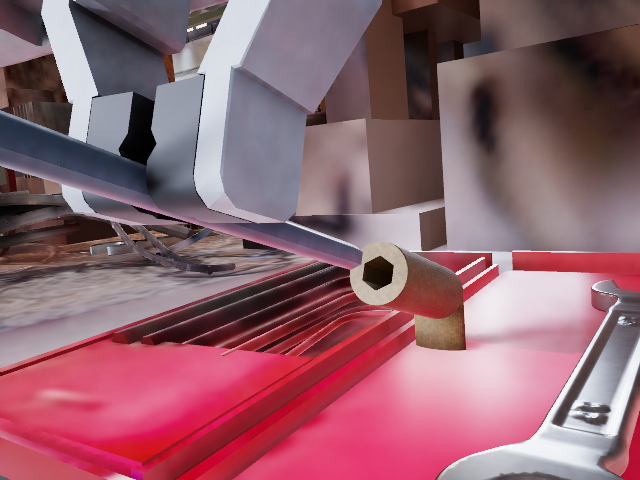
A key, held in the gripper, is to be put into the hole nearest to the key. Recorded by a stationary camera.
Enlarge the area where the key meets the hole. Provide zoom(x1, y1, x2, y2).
zoom(270, 190, 430, 350)
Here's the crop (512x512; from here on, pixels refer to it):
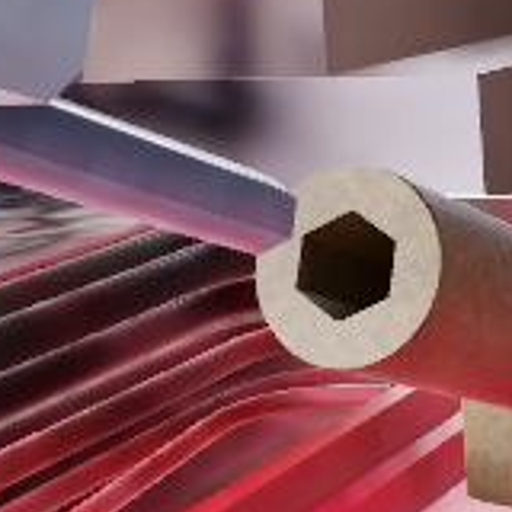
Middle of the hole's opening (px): x=345, y=265
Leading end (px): x=264, y=215
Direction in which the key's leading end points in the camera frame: [0.52, 0.19, 0.84]
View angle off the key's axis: 30 degrees
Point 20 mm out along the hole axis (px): x=222, y=225
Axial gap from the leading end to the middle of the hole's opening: 13.9 mm
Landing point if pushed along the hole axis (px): x=345, y=244
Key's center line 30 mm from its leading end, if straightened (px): x=29, y=133

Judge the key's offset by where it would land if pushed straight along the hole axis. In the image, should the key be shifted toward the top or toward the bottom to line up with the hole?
Toward the bottom

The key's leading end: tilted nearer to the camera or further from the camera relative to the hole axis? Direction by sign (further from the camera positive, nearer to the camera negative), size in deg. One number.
+2

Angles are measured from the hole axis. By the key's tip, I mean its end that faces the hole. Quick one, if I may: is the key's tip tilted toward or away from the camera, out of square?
Away
